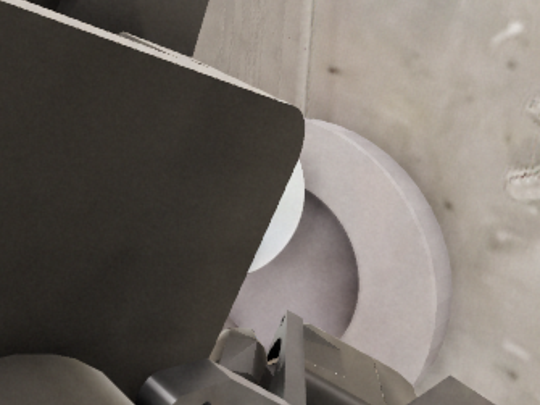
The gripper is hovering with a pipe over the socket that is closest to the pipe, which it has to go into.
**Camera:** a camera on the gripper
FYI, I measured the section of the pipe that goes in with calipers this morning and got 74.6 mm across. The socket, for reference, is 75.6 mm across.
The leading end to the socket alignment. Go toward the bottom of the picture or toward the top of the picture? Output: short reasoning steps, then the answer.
Leading end at (220, 186), socket at (267, 267)
Gap along the axis ≈ 8.5 mm
Pushed straight in, it lands at (229, 186)
Its miss has a component of 84.5 px toward the top of the picture
Scale that way ≈ 2.42 px/mm
Offset = 84.5 / 2.42 = 34.9 mm
Answer: Down
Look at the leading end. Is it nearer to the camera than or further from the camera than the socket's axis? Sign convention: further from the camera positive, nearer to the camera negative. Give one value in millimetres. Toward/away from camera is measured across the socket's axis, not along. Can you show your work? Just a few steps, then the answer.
Leading end at (220, 186), socket at (267, 267)
Gap along the axis ≈ 8.5 mm
Pushed straight in, it lands at (229, 186)
Its miss has a component of 22.8 px further from the camera
Scale that way ≈ 2.1 px/mm
Offset = 22.8 / 2.1 = 10.9 mm
Answer: 10.9
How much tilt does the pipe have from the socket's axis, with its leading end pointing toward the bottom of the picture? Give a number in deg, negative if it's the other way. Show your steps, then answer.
Leading end at (220, 186)
10 mm back along its center line: (210, 186)
If it were straight, that would be at (209, 187)
The difference has a component of 1.0 px toward the top of the picture
At about 2.43 px/mm, that's 1.0 / 2.43 = 0.4 mm
Its rear end leans asin(0.4 / 10) = 2° that way, so its leading end points toward the bottom of the picture
Answer: 2
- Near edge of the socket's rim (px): (356, 259)
